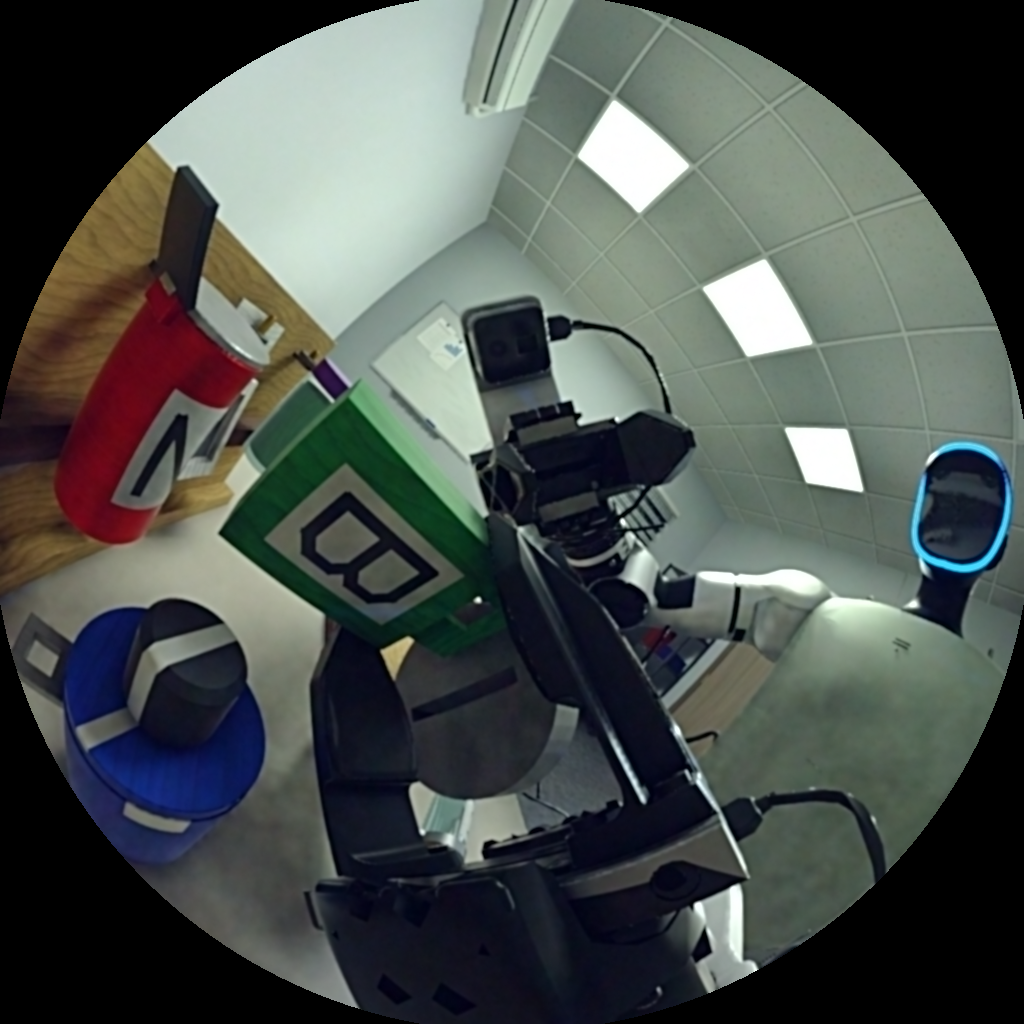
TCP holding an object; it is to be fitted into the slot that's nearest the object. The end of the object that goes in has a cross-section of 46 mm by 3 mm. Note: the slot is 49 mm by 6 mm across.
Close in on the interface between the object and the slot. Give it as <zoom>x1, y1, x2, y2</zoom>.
<zoom>180, 280, 790, 890</zoom>
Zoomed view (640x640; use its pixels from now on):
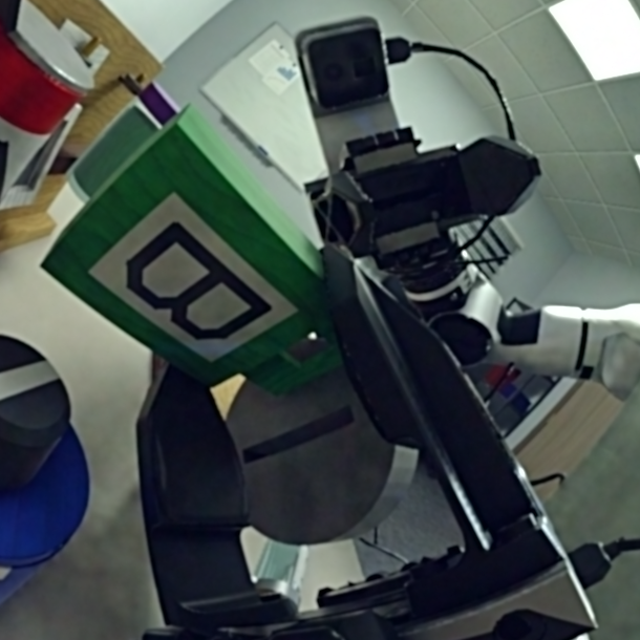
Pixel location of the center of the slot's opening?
(292, 438)
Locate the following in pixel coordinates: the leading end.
(331, 365)
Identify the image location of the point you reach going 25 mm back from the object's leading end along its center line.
(283, 328)
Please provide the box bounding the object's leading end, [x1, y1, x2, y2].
[276, 328, 393, 397]
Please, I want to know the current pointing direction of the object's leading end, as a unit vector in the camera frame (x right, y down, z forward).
[0.51, 0.63, 0.59]
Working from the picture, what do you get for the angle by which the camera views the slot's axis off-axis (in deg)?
40
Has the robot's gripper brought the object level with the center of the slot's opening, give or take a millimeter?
no
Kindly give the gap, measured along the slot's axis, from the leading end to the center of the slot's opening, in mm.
6
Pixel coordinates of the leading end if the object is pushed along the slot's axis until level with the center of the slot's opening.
(340, 370)
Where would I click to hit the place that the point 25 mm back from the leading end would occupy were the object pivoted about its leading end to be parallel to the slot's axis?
(281, 338)
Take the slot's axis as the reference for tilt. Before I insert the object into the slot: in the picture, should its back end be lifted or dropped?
Dropped
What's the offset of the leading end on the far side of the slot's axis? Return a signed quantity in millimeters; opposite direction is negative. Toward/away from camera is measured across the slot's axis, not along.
-9
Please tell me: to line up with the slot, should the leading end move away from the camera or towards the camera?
away
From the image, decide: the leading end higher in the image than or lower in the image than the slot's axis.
higher
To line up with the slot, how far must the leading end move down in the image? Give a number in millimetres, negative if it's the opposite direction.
28
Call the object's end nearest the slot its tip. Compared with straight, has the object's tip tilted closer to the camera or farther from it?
Closer to the camera.
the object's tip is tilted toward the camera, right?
yes
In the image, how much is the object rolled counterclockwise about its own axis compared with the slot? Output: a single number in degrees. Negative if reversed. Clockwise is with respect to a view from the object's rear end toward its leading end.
2
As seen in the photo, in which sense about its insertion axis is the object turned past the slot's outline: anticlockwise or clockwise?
anticlockwise
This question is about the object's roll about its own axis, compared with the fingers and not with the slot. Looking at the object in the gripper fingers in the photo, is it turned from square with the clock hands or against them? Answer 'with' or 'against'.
with
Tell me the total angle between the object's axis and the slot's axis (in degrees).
7
